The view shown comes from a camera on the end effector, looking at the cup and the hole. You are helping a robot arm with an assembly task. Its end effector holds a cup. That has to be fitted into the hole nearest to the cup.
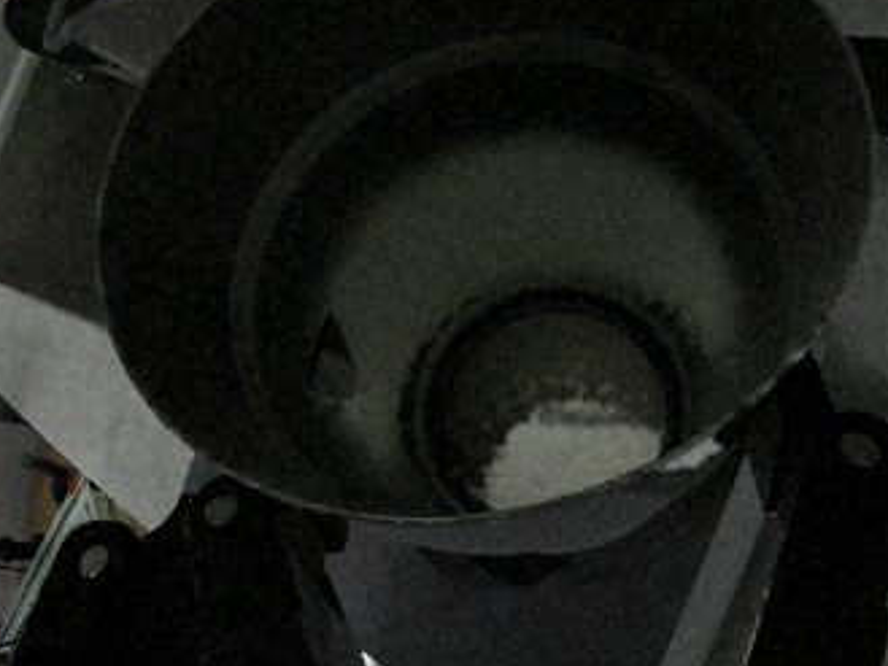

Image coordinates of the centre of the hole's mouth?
[491, 463]
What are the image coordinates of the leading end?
[554, 415]
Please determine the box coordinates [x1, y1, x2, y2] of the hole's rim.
[396, 339, 606, 591]
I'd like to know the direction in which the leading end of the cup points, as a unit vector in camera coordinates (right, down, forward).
[0.08, 0.27, 0.96]
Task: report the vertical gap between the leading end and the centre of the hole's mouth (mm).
11.8 mm
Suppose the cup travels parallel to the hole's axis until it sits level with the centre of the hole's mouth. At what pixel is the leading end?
[581, 422]
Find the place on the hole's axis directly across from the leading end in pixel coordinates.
[461, 459]
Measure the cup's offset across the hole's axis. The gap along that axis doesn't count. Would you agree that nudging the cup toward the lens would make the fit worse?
Yes
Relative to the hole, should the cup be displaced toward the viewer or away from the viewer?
Away from the viewer
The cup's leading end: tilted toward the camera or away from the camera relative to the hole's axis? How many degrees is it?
Away, 22 degrees
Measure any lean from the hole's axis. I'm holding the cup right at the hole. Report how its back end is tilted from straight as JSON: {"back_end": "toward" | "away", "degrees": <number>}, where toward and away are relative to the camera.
{"back_end": "toward", "degrees": 22}
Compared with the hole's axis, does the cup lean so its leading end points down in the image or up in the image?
Down
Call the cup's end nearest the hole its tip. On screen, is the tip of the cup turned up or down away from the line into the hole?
down
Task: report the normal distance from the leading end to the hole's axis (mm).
24.9 mm
